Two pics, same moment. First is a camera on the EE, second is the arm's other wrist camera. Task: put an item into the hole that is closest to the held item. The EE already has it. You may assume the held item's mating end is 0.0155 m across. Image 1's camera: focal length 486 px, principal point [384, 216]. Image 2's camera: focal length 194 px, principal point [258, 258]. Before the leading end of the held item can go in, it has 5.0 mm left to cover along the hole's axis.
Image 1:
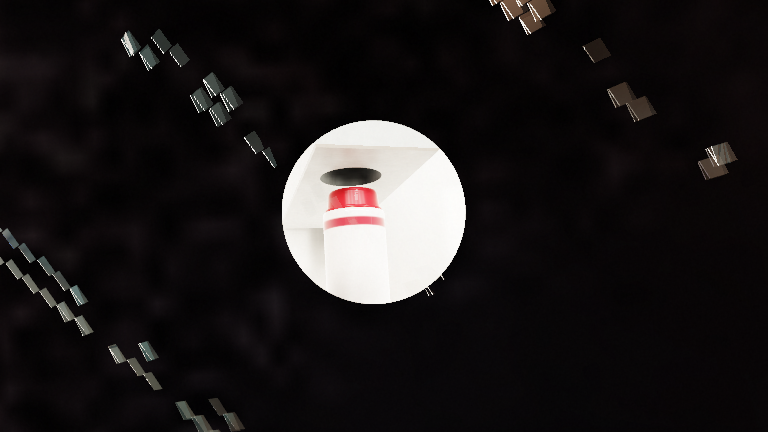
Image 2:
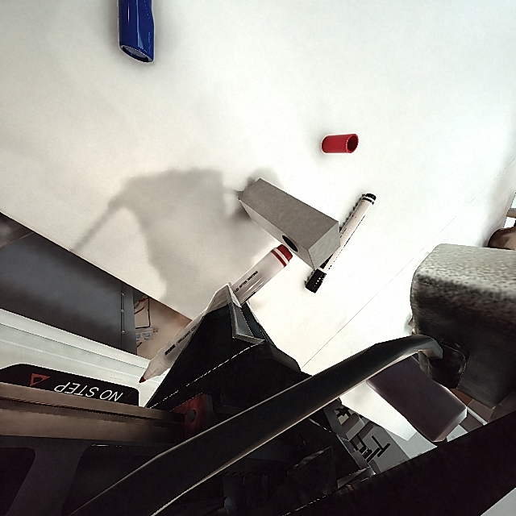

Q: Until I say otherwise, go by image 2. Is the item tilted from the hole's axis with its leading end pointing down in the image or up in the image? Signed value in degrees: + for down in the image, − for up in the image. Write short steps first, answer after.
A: Leading end at [287, 250]
50 mm back along its center line: [234, 297]
If it were straight, that would be at [235, 299]
The difference has a component of 1.5 px up in the image
At about 1.44 px/mm, that's 1.5 / 1.44 = 1.0 mm
Its tail end leans asin(1.0 / 50) = 1° that way, so its leading end points down in the image
Final answer: 1
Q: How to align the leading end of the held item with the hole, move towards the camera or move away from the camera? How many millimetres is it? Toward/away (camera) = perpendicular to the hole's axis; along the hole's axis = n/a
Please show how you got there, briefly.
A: Image 2: leading end at [287, 250], hole at [289, 243]
Image 1: leading end at [352, 192], hole at [350, 177]
Let g be the gap along the axis, d the offset away from image 2's camera, and s the offset downward in image 2
s ≈ 2.4 mm
In image 2 it looks 4.4 mm out along the axis: 0.98 g + 0.22 d = 4.4
In image 1 it looks 0.2 mm across the axis (right is positive): 0.67 d + 0.74 s = 0.2
Solving: g = 5.0 mm, d = -2.4 mm
Final answer: 2.4 mm away
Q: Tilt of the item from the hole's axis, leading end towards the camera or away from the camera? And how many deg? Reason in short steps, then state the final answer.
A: If it were straight, the item would be seen about 79° from end-on
It's seen about 80° from end-on
Its tail end leans 80 - 79 = 1° away from the camera, so its leading end points towards the camera
Final answer: 1° towards
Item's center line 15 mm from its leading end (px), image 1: [356, 250]
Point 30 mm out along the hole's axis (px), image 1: [358, 292]
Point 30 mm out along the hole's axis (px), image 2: [259, 272]
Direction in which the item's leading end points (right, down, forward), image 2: [0.75, -0.66, 0.04]
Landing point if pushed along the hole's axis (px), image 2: [292, 245]
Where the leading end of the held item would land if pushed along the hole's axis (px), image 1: [351, 173]
